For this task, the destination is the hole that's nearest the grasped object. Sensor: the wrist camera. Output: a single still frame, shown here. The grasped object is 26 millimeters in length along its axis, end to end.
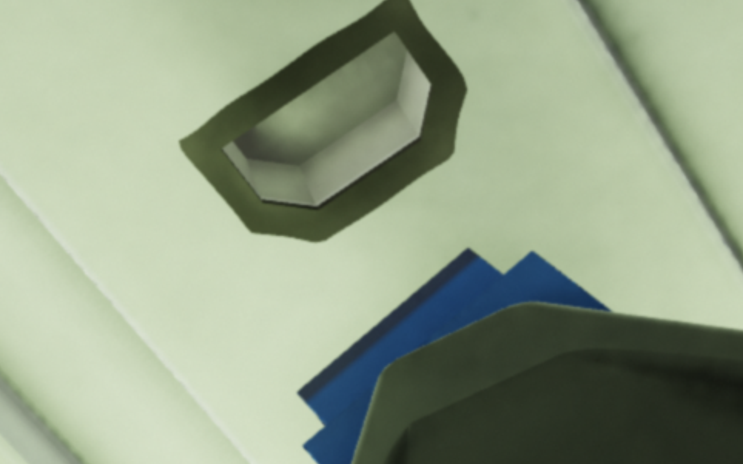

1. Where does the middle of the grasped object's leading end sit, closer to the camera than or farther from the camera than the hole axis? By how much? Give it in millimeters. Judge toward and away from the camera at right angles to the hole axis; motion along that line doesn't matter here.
farther, 6 mm

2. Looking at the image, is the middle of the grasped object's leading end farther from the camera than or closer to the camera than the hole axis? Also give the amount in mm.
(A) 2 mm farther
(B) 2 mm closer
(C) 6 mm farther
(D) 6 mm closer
C

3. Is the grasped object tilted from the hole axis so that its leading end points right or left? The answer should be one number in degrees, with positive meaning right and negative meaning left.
-11
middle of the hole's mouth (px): (339, 133)
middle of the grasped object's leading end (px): (412, 355)
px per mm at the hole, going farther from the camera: 10.6
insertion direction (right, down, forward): [-0.30, -0.42, 0.85]
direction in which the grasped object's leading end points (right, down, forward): [-0.46, -0.34, 0.82]
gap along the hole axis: 32 mm
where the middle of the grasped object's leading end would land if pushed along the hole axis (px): (341, 203)
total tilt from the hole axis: 11 deg
